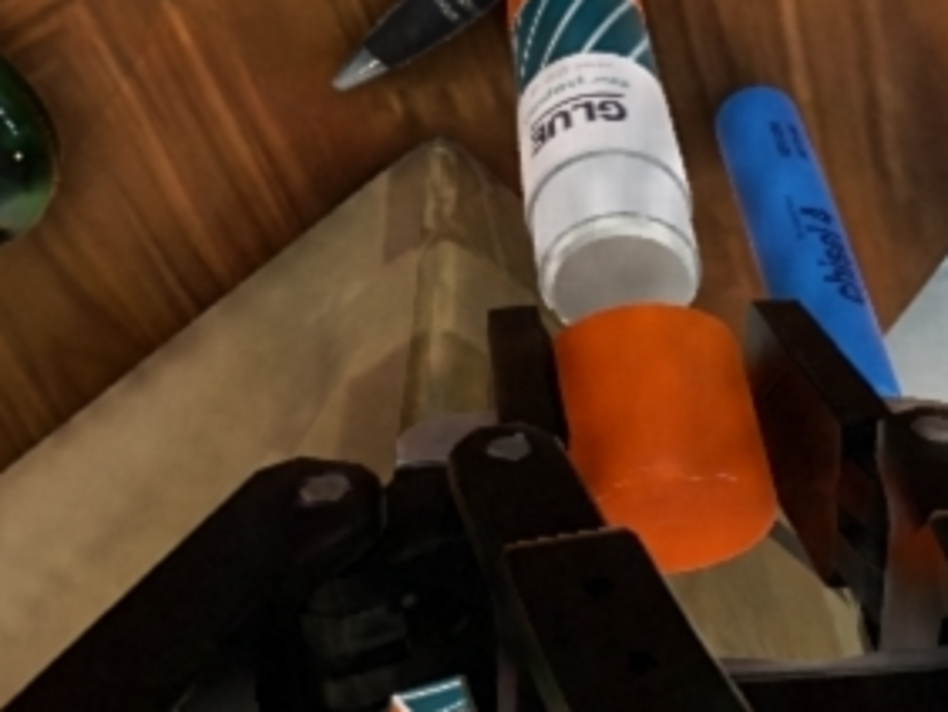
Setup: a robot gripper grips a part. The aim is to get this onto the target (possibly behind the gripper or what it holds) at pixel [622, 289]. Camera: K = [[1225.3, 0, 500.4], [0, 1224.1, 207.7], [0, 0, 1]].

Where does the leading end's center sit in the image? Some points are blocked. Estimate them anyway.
(637, 361)
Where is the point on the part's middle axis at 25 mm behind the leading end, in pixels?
(664, 528)
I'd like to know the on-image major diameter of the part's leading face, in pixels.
201 px
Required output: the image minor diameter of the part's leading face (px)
111 px
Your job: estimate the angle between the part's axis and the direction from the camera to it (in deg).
56°
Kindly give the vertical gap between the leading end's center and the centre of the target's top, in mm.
17 mm
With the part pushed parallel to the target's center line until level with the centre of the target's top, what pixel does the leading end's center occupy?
(625, 281)
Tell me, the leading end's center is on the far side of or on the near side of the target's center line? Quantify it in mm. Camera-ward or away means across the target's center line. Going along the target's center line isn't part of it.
Near side, 2 mm
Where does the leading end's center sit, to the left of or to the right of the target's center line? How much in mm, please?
Right, 1 mm
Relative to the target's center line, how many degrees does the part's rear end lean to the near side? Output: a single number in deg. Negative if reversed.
-13
